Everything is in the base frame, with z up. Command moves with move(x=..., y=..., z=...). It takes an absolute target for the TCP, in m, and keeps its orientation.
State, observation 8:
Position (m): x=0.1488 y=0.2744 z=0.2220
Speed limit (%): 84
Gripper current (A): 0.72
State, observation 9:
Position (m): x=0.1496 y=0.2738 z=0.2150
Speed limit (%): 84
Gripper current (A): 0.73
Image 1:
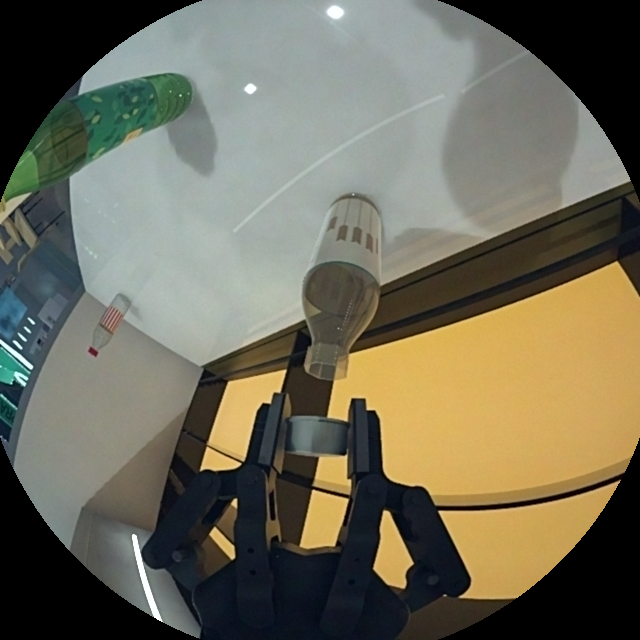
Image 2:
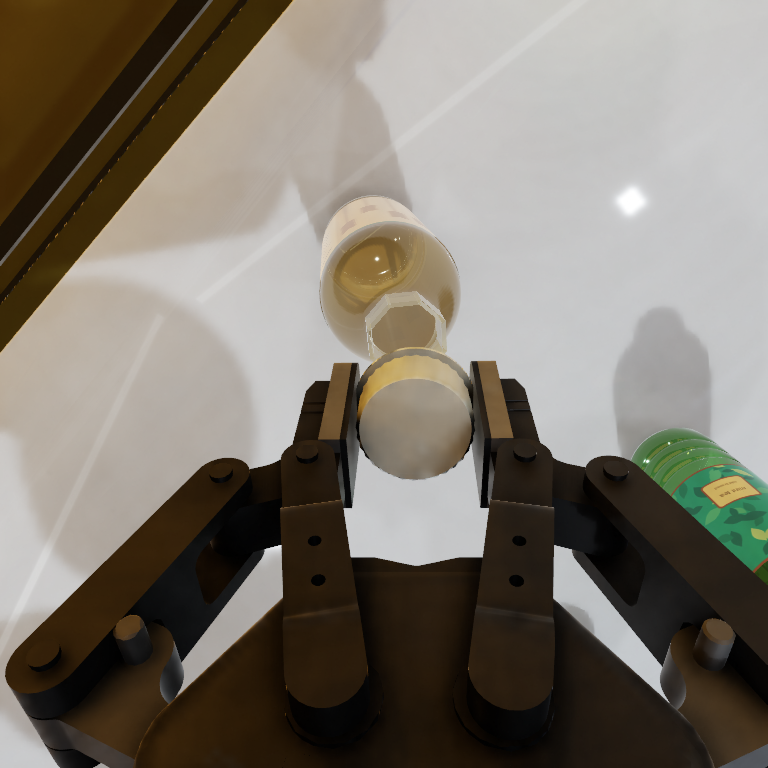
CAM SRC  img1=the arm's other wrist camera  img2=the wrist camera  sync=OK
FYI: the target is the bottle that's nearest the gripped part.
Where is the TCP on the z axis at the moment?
0.2150 m
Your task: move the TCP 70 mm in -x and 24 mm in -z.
move(x=0.0796, y=0.2738, z=0.1910)
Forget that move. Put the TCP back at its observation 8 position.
move(x=0.1488, y=0.2744, z=0.2220)
